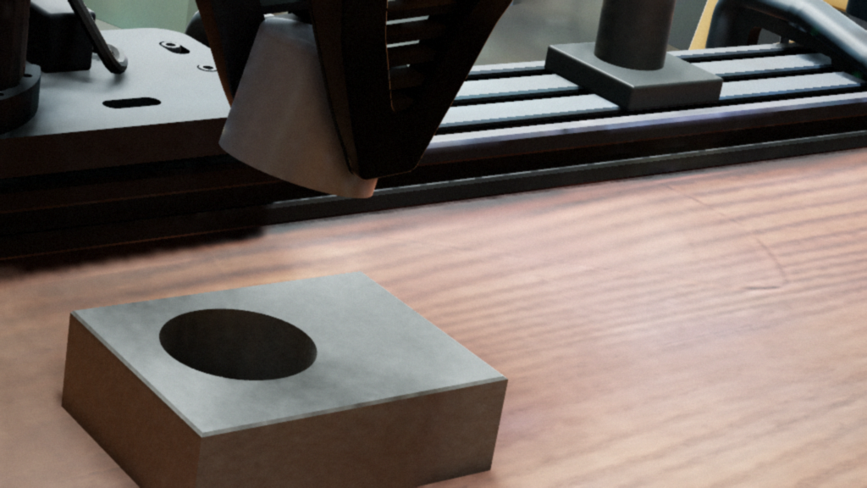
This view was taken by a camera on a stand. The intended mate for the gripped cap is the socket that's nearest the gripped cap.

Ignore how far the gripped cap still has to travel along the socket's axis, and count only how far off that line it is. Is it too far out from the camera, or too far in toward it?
Too far in toward the camera, 1.6 mm.
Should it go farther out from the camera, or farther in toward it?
Farther out from the camera, 1.6 mm.
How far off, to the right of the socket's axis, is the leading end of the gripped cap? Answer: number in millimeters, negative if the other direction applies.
+6.7
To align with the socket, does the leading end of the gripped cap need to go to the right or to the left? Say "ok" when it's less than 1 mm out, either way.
Left
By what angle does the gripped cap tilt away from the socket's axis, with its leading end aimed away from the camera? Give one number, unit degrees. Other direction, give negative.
-9
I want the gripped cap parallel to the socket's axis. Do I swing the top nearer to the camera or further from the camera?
Nearer
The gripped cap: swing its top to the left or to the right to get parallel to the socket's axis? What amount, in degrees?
Left, 11°
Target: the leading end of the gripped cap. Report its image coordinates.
[296, 167]
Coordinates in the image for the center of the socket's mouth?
[238, 343]
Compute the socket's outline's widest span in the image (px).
158 px
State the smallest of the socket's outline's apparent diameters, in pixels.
69 px
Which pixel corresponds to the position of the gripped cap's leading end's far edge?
[295, 151]
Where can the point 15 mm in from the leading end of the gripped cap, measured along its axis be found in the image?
[320, 96]
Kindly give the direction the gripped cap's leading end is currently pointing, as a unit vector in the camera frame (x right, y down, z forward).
[-0.33, 0.92, 0.20]
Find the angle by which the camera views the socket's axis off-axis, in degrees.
64°
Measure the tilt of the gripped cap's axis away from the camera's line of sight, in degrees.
79°
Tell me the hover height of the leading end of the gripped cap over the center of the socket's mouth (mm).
40.8 mm
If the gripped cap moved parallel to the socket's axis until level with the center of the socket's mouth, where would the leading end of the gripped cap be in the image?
[270, 350]
